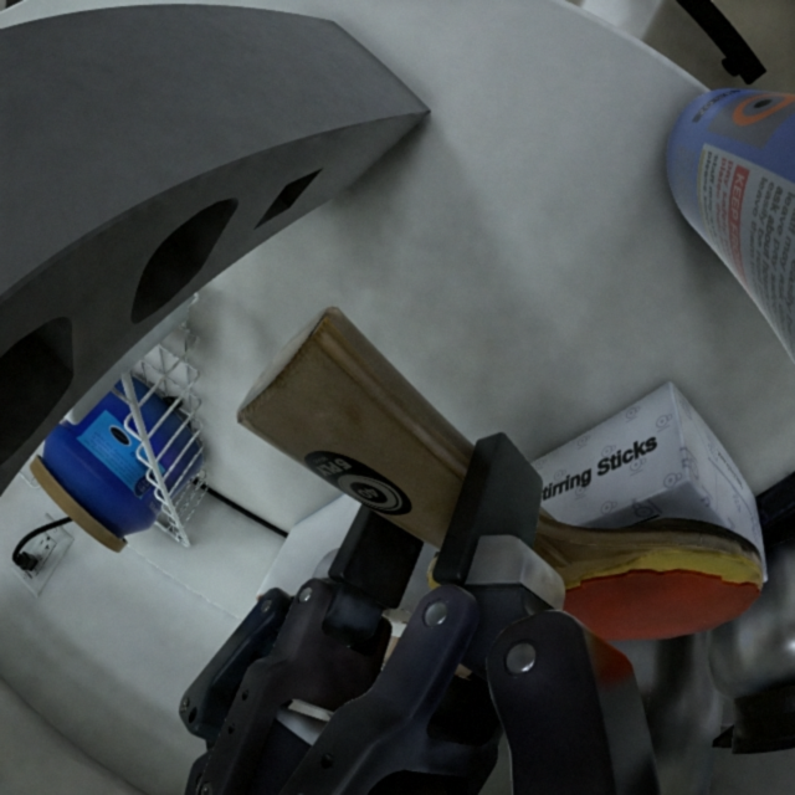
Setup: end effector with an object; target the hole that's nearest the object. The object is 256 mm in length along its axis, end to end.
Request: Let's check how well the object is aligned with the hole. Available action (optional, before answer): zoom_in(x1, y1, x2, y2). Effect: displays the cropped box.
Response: zoom_in(0, 120, 480, 600)
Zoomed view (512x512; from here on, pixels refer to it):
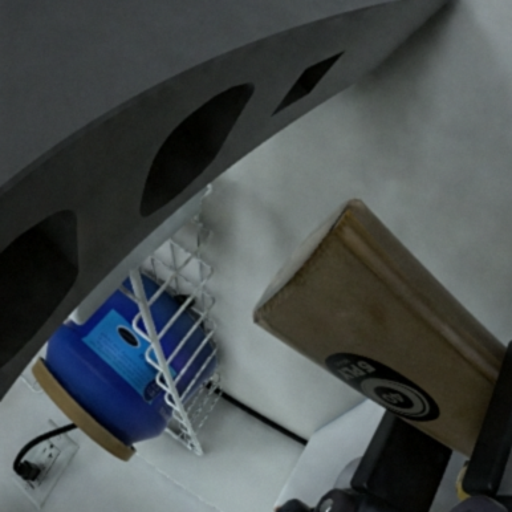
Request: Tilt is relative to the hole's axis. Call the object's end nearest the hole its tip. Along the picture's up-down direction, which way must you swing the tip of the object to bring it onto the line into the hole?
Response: Upward
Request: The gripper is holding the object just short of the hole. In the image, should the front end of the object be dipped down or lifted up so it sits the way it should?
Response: up
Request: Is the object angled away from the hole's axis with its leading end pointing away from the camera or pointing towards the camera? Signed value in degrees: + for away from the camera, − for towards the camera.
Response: -2
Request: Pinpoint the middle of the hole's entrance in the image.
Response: [193, 152]
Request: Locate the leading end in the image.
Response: [294, 257]
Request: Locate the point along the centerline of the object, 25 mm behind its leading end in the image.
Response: [387, 334]
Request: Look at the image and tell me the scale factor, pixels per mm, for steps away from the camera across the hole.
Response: 1.4
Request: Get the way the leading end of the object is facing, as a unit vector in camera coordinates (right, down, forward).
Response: [-0.68, -0.61, -0.39]
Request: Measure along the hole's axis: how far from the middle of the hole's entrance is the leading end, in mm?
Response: 28.7 mm
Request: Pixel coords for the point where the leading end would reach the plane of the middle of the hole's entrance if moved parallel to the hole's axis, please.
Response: [191, 155]
